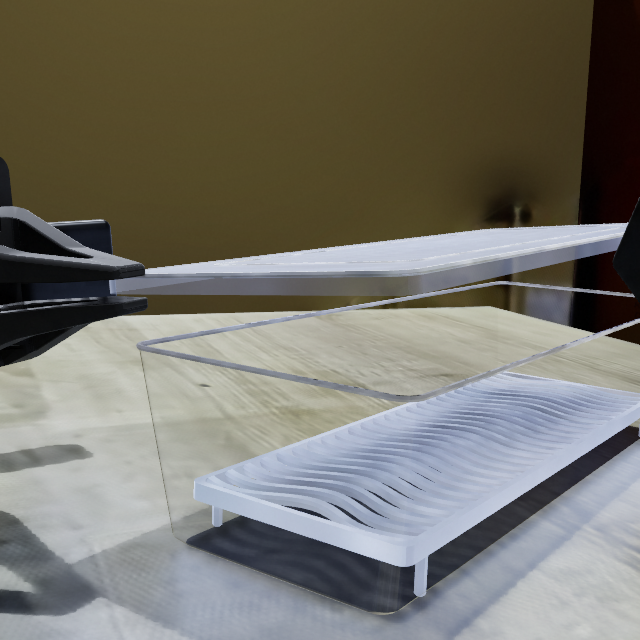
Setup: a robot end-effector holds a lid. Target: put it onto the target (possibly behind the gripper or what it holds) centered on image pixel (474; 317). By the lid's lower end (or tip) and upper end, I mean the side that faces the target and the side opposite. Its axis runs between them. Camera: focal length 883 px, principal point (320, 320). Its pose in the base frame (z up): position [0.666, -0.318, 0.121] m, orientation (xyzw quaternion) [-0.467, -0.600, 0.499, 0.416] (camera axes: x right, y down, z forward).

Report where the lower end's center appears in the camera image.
(467, 256)
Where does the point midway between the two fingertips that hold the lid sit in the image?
(134, 288)
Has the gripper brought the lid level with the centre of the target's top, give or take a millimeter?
No
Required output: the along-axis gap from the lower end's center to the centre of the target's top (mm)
25
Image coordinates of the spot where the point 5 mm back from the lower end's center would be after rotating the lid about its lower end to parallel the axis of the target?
(468, 243)
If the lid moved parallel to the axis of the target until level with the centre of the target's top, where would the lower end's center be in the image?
(463, 316)
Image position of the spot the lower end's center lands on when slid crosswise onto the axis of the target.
(478, 256)
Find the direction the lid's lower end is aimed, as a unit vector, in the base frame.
[0.01, 0.10, -0.99]
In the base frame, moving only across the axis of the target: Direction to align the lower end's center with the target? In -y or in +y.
+y
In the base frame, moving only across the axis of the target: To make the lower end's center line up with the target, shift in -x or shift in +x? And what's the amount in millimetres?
Hard to tell from this view: probably between 4 mm -x and 7 mm +x. I'd look again from closer, or from another side.
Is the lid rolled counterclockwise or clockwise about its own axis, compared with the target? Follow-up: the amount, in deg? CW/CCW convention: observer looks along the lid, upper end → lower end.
1 deg counterclockwise
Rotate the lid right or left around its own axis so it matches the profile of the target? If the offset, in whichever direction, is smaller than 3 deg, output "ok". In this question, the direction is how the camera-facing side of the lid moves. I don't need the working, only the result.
ok
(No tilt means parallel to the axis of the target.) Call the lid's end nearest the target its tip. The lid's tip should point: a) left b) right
a
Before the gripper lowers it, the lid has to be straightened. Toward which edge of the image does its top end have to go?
Right
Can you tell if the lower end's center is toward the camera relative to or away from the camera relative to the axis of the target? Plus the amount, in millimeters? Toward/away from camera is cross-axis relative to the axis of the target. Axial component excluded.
Unclear from this view: somewhere between 9 mm toward and 3 mm away. I'd look again from closer, or from another side.
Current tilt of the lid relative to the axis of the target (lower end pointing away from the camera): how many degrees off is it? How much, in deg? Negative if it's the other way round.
-1
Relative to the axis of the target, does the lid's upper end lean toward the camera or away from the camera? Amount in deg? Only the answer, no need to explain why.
1 deg away
